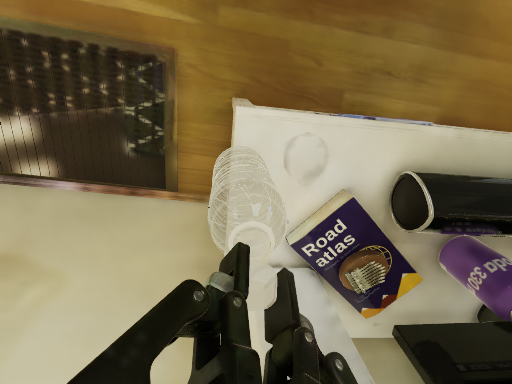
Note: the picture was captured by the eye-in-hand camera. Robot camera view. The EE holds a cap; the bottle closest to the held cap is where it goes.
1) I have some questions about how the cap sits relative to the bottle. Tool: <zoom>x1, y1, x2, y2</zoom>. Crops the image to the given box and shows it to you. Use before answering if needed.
<zoom>190, 210, 310, 330</zoom>
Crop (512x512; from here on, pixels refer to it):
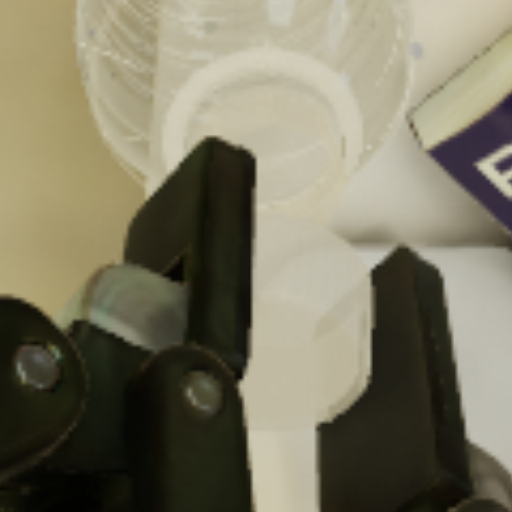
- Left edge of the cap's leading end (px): (163, 288)
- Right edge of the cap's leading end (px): (372, 283)
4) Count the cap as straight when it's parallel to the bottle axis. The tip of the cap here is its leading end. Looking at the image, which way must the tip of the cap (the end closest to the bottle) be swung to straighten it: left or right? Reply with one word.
left
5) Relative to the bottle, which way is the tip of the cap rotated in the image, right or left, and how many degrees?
Right, 10 degrees
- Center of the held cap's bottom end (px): (267, 286)
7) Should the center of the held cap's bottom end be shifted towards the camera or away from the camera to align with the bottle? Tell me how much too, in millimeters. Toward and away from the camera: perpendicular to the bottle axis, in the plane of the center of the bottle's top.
5.4 mm towards
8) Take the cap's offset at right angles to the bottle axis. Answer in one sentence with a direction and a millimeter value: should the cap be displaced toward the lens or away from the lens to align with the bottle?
It should be displaced 5.4 mm toward the lens.
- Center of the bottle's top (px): (270, 185)
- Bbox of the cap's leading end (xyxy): [163, 211, 372, 354]
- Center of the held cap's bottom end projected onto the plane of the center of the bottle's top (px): (257, 218)
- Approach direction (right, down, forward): [-0.10, -0.36, 0.93]
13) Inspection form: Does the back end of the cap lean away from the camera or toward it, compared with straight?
The back end leans 11° away from the camera.
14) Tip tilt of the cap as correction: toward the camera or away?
As correction, the tip should be tilted 11° away from the camera.
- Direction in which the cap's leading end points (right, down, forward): [0.06, -0.54, 0.84]
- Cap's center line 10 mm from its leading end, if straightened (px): (274, 334)
